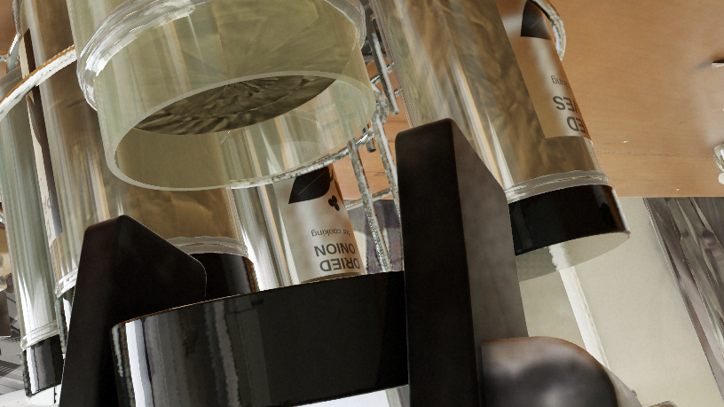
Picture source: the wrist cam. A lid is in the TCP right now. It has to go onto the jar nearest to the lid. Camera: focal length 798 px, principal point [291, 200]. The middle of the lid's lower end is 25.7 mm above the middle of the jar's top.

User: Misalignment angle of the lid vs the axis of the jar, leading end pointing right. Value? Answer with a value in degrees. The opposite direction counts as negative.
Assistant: 4
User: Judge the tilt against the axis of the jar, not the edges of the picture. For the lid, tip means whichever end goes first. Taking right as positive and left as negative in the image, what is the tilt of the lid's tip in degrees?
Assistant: 4°
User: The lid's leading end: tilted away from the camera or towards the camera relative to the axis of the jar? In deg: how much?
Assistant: Towards, 6°
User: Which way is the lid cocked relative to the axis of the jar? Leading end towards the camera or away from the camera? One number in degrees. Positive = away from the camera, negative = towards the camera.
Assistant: -6
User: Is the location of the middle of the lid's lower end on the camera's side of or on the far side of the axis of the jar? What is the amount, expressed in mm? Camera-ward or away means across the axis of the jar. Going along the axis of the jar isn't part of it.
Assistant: Camera's side, 5.1 mm
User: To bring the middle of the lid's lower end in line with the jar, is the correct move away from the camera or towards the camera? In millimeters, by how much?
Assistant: Away, 5.1 mm
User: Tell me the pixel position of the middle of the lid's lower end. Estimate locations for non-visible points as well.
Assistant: [282, 301]
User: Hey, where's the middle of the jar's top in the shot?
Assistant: [243, 138]
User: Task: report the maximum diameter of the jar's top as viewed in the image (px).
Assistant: 276 px
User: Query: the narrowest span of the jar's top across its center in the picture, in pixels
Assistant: 105 px
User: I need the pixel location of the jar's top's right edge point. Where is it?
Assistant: [377, 107]
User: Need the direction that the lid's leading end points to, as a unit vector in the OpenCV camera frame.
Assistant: [-0.17, -0.97, 0.19]
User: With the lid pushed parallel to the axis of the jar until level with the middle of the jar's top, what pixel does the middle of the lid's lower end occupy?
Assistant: [240, 125]
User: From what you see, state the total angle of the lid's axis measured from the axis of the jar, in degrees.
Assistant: 7°
